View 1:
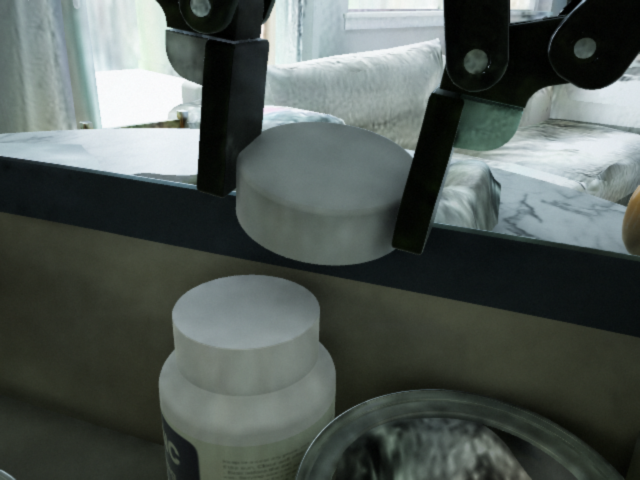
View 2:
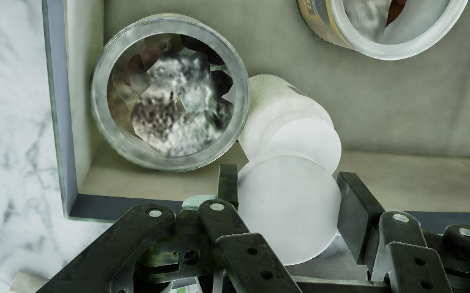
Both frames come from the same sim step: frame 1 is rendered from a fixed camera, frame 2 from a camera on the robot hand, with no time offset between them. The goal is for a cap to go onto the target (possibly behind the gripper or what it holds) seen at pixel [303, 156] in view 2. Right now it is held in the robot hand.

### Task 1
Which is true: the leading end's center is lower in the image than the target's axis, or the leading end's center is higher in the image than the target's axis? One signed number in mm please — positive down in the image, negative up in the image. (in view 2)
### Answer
+9.7
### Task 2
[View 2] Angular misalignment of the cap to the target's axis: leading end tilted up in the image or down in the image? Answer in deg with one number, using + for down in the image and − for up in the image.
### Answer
+12
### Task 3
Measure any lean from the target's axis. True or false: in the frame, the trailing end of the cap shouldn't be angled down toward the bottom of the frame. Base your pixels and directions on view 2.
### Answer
False
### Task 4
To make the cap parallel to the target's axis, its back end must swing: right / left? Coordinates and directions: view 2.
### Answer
Right
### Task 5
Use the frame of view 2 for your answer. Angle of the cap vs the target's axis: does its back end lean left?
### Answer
Yes
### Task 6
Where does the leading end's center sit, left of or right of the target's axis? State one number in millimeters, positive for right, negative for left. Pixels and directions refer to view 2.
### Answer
-19.3
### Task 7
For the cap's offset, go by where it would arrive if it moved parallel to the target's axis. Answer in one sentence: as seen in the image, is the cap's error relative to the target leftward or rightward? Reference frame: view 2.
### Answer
Its error is leftward.
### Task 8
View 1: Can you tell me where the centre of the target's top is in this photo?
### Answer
[246, 307]
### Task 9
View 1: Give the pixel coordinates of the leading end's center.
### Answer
[323, 211]
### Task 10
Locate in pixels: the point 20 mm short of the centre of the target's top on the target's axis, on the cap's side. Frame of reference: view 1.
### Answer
[244, 242]
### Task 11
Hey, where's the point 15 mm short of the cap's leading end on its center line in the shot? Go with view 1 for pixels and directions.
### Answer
[329, 162]
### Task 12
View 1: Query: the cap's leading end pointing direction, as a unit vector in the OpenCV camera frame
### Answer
[-0.10, 0.80, 0.60]
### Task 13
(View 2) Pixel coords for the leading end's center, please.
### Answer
[281, 201]
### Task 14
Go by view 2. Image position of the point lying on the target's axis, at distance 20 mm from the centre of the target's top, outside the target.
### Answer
[317, 171]
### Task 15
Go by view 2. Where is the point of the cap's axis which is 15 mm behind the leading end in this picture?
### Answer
[286, 212]
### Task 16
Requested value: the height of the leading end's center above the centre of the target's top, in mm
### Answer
27.5 mm
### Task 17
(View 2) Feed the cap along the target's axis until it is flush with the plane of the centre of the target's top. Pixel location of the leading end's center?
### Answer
[266, 175]
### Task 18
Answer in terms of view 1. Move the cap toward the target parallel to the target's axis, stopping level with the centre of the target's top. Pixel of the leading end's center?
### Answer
[321, 299]
